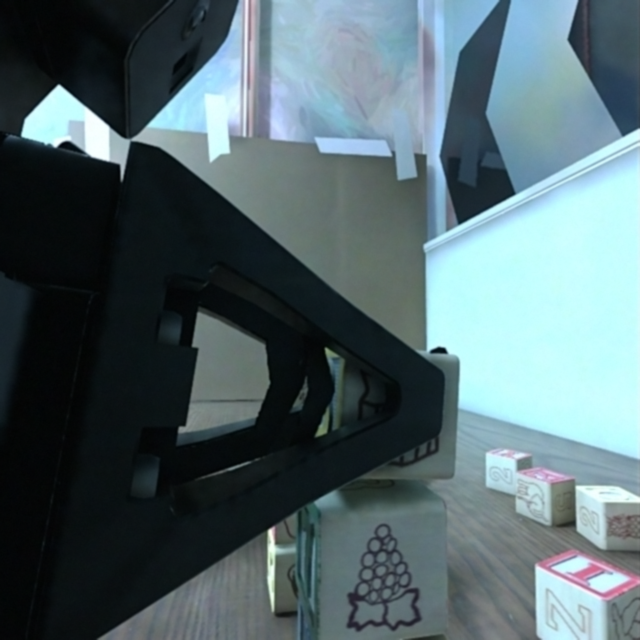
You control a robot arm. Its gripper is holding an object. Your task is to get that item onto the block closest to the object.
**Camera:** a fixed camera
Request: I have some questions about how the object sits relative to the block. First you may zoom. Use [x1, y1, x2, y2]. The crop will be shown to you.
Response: [220, 290, 530, 600]
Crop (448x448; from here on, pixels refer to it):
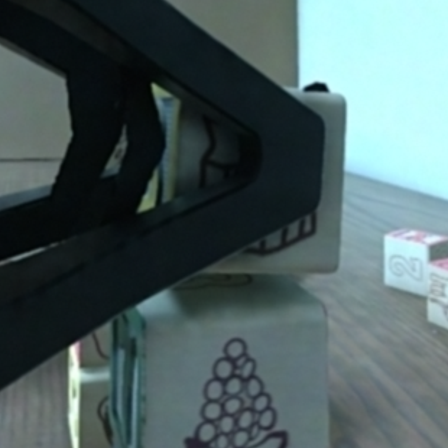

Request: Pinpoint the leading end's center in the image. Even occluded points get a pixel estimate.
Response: (219, 253)

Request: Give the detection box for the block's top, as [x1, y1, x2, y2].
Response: [110, 252, 328, 317]

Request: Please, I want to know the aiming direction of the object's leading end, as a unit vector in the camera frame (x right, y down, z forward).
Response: [-0.08, 0.99, -0.10]

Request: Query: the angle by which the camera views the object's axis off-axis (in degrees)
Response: 77.7°

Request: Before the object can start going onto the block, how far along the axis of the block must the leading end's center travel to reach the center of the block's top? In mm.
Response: 4.3 mm

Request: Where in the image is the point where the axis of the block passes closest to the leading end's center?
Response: (208, 254)

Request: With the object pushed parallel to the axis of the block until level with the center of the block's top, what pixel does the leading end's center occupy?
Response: (219, 277)

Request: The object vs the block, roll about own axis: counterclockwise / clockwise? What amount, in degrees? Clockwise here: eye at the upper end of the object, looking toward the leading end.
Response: counterclockwise, 2.9°

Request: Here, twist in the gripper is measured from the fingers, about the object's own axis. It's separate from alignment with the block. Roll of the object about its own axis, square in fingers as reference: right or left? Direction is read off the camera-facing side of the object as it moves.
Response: left

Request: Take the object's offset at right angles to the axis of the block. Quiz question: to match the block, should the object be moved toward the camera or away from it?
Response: Toward it

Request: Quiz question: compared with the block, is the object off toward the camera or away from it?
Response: Away from it

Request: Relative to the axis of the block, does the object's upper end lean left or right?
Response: right

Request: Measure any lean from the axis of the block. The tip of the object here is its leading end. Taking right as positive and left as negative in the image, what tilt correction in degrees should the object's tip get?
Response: 4.0°

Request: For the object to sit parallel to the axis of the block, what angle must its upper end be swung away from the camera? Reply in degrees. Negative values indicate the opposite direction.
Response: -3.1
